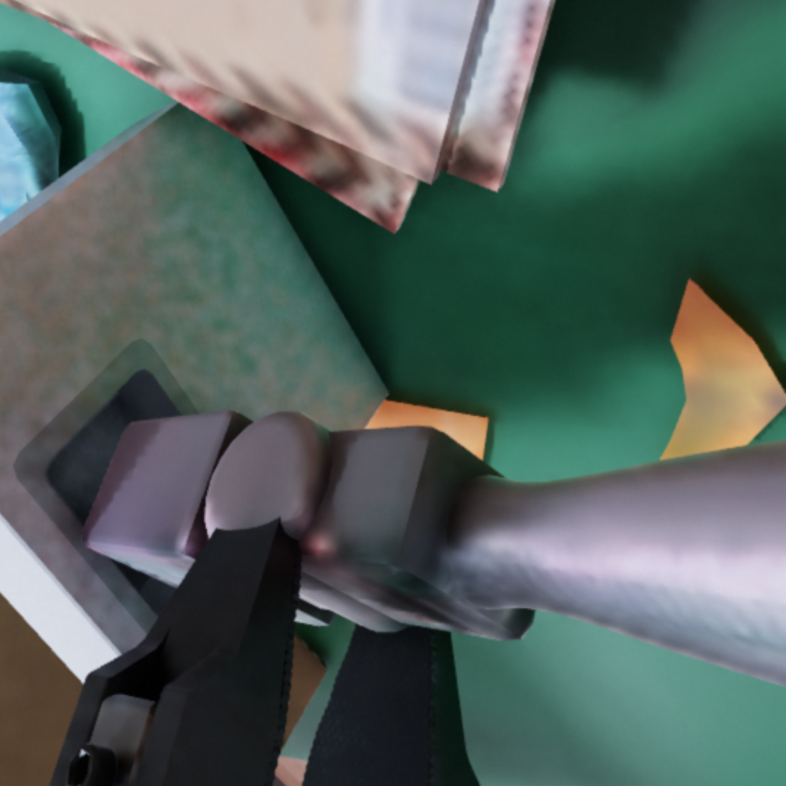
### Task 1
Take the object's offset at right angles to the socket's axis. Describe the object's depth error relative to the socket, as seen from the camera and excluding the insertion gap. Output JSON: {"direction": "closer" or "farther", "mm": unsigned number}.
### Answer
{"direction": "farther", "mm": 2.7}
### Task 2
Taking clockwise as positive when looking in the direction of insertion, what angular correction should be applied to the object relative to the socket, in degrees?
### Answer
22°
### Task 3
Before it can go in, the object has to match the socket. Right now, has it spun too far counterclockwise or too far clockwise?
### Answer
counterclockwise
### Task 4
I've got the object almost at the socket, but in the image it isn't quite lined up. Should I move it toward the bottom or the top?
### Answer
top
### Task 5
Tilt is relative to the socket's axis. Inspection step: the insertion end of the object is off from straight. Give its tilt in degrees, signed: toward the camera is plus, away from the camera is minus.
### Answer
-4°
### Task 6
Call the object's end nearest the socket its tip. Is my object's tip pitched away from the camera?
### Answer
Yes.
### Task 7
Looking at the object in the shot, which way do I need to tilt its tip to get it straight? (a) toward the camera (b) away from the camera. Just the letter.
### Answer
a
